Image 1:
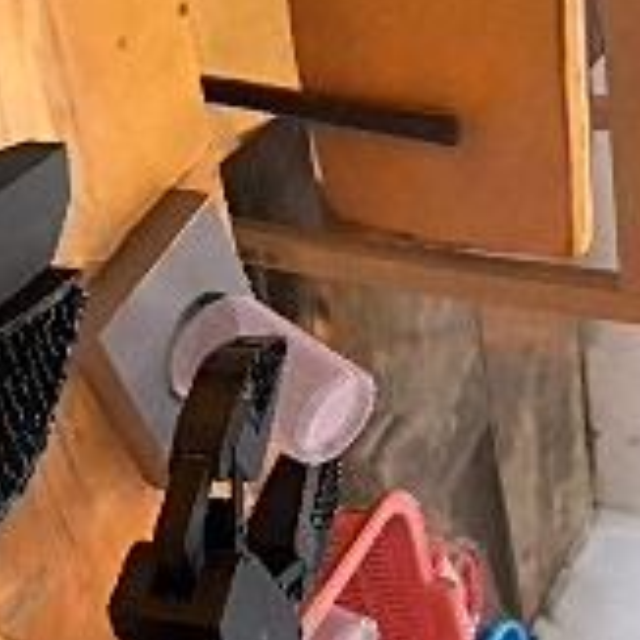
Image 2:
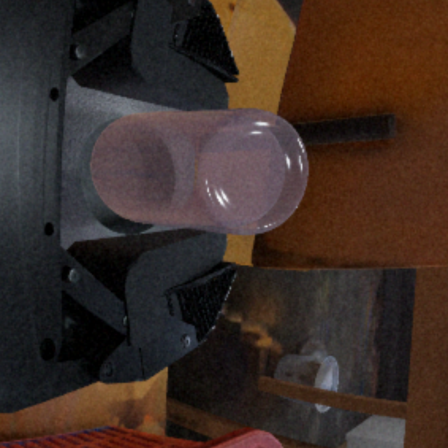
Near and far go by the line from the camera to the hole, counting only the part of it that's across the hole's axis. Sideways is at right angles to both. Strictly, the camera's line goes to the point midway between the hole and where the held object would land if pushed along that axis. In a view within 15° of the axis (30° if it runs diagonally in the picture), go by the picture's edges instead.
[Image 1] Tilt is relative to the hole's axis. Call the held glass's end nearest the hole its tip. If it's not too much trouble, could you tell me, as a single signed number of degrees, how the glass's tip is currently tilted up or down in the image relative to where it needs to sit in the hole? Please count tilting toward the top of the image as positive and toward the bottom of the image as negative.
+14°
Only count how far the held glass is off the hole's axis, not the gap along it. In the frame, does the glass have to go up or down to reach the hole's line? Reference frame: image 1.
It has to go down in the frame.
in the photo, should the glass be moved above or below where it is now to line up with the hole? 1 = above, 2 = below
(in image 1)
2
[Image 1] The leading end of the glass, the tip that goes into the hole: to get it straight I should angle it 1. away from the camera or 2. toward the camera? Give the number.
2
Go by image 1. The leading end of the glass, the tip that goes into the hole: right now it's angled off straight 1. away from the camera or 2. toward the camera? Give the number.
1
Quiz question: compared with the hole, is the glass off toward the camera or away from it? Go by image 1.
Toward it
